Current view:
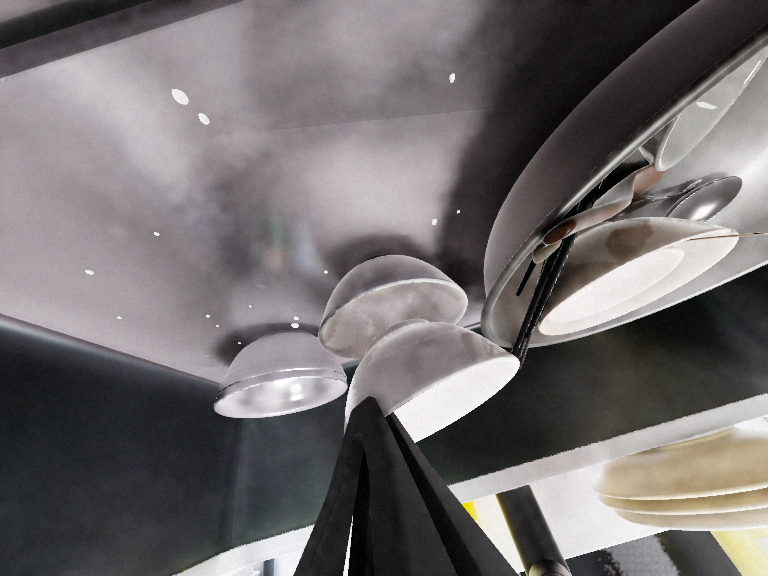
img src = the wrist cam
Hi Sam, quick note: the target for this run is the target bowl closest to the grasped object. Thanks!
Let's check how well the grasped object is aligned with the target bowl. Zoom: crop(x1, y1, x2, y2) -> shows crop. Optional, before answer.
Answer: crop(230, 250, 470, 490)
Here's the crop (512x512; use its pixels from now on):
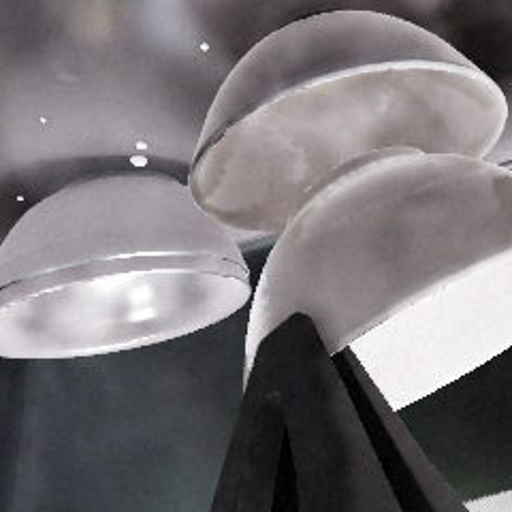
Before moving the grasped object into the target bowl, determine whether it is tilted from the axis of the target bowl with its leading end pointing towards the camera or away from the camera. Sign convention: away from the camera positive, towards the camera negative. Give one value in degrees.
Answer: 4.7
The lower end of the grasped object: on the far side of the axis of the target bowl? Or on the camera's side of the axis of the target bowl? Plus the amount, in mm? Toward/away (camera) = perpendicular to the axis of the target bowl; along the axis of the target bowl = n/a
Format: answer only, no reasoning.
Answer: Camera's side, 0.4 mm
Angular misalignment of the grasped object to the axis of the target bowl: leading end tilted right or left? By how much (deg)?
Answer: Left, 10.5°
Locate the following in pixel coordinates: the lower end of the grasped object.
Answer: [359, 196]
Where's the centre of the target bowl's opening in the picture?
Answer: [353, 166]
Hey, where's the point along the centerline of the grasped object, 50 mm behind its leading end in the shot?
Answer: [434, 340]
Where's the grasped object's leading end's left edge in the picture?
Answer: [288, 231]
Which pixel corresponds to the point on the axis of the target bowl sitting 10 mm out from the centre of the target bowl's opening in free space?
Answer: [360, 191]
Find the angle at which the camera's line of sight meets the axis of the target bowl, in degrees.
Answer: 64.7°
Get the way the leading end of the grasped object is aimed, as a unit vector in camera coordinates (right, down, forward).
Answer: [-0.39, -0.67, 0.63]
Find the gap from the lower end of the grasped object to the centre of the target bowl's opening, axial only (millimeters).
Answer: 11.8 mm
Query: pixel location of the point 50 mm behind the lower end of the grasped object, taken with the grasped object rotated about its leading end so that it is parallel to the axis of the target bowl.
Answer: [405, 354]
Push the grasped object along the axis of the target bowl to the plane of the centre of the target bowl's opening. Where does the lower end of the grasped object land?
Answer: [351, 166]
